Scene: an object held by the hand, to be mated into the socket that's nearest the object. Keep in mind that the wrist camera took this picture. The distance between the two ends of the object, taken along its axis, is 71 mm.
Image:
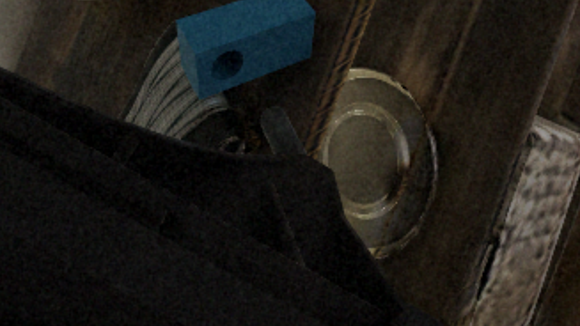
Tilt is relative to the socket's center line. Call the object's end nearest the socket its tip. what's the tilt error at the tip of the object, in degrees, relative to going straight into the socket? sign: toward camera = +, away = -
-8°
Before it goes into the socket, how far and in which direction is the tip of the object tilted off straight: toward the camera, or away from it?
8° away from the camera
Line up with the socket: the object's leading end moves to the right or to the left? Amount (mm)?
Left, 4.0 mm
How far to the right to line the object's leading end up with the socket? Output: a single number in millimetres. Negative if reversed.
-4.0
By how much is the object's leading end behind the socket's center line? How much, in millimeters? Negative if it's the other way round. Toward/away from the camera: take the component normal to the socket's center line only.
5.3
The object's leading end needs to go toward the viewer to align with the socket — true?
Yes
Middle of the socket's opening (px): [227, 65]
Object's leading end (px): [271, 115]
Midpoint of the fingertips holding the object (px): [306, 177]
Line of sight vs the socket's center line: 51°
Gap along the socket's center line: 28.2 mm
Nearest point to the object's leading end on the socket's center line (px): [258, 114]
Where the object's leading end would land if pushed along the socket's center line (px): [240, 67]
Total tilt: 10°
